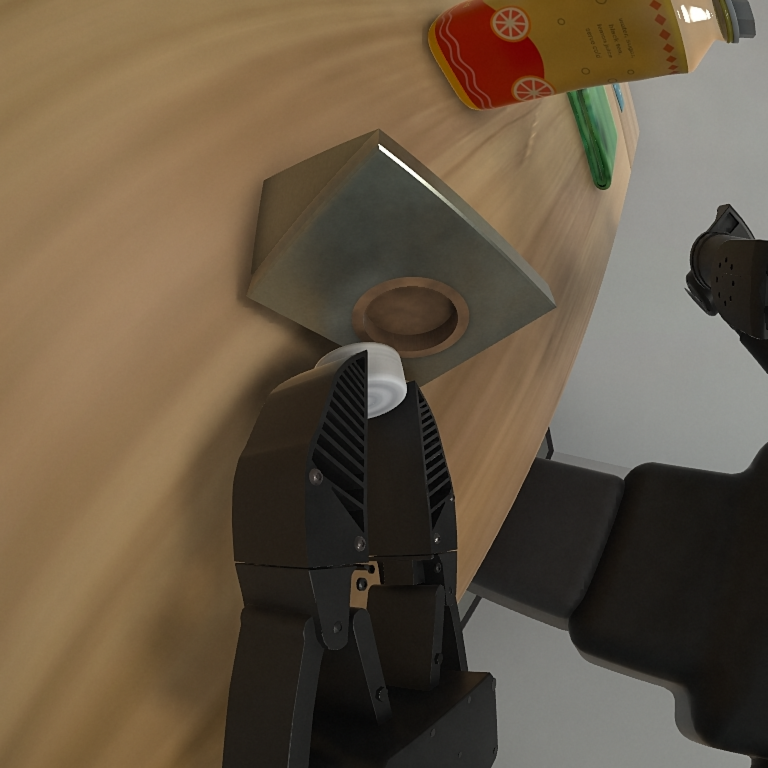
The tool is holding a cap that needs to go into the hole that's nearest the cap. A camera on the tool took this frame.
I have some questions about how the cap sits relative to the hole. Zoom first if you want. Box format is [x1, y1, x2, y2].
[230, 190, 500, 460]
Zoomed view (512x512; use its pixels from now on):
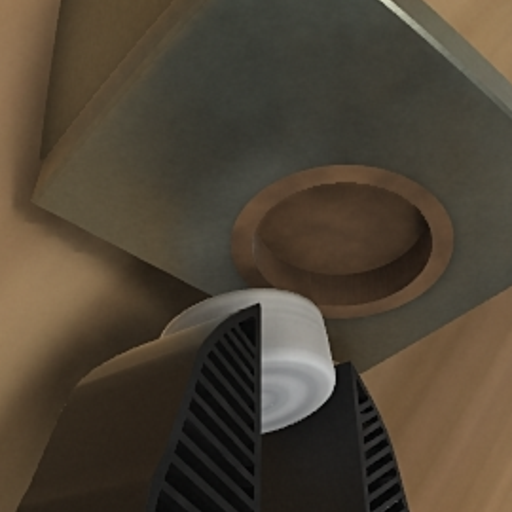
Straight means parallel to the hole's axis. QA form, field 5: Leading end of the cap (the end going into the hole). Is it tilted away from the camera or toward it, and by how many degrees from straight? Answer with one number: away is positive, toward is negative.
-4°
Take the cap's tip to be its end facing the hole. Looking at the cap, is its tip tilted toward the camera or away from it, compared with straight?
toward
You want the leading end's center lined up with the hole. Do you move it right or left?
Right
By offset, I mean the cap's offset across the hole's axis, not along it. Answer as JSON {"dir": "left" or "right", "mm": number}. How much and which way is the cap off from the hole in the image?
{"dir": "left", "mm": 18.3}
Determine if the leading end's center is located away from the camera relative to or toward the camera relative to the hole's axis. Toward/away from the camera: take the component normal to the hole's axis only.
Away
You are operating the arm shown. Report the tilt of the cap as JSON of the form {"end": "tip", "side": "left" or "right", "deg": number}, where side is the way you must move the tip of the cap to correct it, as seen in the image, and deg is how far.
{"end": "tip", "side": "right", "deg": 13}
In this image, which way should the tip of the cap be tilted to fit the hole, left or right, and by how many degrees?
Right, 13 degrees
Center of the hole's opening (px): x=342, y=249
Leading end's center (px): x=241, y=338
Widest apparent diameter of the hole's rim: 180 px
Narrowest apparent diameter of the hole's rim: 123 px
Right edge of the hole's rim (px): x=431, y=251
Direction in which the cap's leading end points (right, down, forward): [-0.22, -0.85, 0.48]
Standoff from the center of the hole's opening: 8.3 mm
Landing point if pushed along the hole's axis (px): x=243, y=304
